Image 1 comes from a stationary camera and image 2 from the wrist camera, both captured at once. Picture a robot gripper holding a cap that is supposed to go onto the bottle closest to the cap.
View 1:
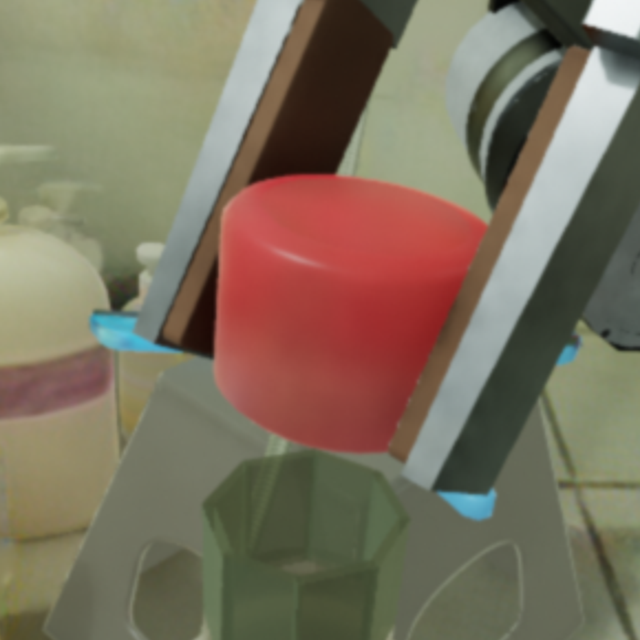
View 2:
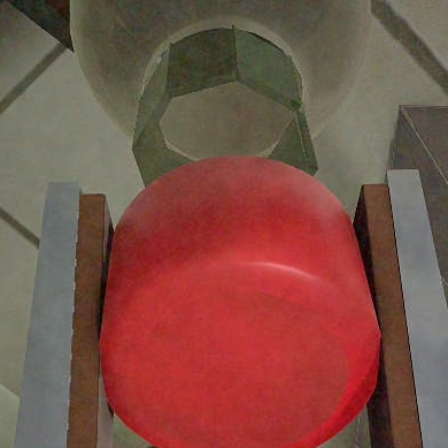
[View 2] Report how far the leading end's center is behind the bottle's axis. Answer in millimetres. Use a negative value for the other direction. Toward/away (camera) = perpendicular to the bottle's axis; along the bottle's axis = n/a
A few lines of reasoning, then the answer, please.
View 2: leading end at (233, 254), bottle at (226, 159)
View 1: leading end at (344, 391), bottle at (307, 509)
Let g be the gap along the axis, d the offset away from view 2's camera, and s the offset to the right in view 2
s ≈ 0.8 mm
In view 2 it looks 12.1 mm out along the axis: 0.44 g + 0.9 d - 0.01 s = 12.1
In view 1 it looks 14.8 mm out along the axis: 0.76 g + 0.51 d + 0.4 s = 14.8
Solving: g = 14.9 mm, d = 6.2 mm
Final answer: 6.2
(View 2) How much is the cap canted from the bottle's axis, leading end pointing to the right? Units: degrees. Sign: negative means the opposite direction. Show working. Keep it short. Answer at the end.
Leading end at (233, 254)
20 mm back along its center line: (240, 359)
If it were straight, that would be at (236, 349)
The difference has a component of 3.9 px to the right
At about 9.03 px/mm, that's 3.9 / 9.03 = 0.4 mm
Its rear end leans asin(0.4 / 20) = 1° that way, so its leading end points to the left
Final answer: -1
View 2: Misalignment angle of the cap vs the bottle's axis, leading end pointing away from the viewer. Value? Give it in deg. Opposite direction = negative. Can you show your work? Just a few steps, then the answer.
Leading end at (233, 254)
20 mm back along its center line: (240, 359)
If it were straight, that would be at (236, 349)
The difference has a component of 10.0 px away from the viewer
At about 7.3 px/mm, that's 10.0 / 7.3 = 1.4 mm
Its rear end leans asin(1.4 / 20) = 4° that way, so its leading end points toward the viewer
Final answer: -4
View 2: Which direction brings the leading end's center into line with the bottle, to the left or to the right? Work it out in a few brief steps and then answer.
Leading end at (233, 254), bottle at (226, 159)
Gap along the axis ≈ 14.8 mm
Pushed straight on, it lands at (232, 199)
Its miss has a component of 5.4 px to the right
Scale that way ≈ 7.12 px/mm
Offset = 5.4 / 7.12 = 0.8 mm
Final answer: left
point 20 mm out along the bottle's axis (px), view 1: (318, 377)
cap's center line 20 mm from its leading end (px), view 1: (364, 238)
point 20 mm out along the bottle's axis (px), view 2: (227, 232)
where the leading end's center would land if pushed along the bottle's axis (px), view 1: (335, 484)
